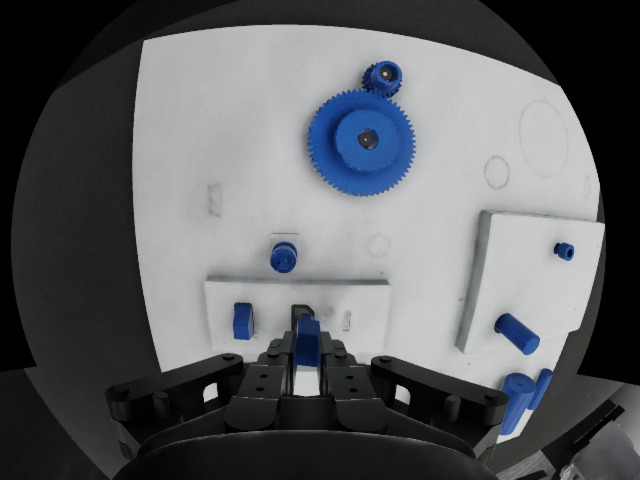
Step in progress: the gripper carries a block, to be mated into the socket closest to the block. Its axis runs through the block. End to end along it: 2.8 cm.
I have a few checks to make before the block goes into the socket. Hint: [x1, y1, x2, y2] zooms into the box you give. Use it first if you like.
[260, 270, 360, 370]
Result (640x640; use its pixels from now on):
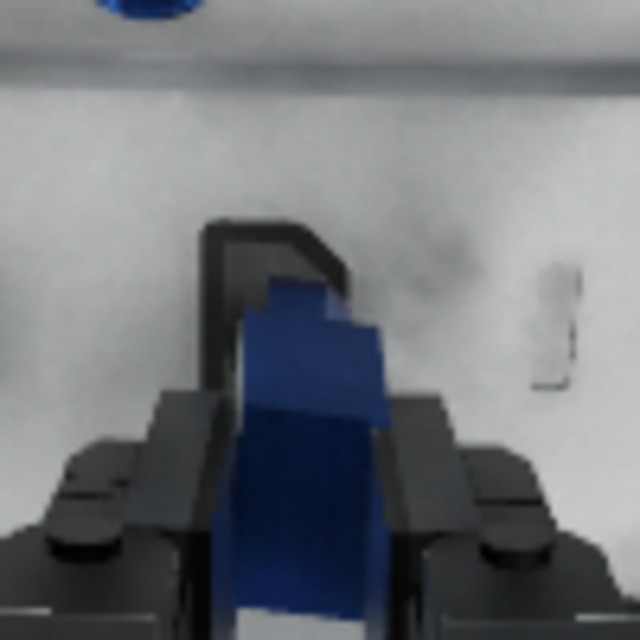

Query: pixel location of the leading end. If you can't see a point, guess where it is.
(301, 358)

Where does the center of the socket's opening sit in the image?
(273, 328)

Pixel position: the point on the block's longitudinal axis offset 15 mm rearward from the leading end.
(300, 439)

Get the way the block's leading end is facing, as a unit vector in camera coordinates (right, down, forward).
[-0.04, -0.21, 0.98]

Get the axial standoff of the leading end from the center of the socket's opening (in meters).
0.0026

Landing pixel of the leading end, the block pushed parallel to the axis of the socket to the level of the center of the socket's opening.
(300, 345)

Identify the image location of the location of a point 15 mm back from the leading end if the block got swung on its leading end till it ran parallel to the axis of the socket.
(304, 440)

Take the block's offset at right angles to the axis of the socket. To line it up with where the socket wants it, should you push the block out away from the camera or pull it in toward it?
Pull in

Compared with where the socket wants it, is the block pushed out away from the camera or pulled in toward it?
Pushed out

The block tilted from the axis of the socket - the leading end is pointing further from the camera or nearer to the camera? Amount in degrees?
0.5° further

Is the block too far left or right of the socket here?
right

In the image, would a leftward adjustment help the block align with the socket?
Yes
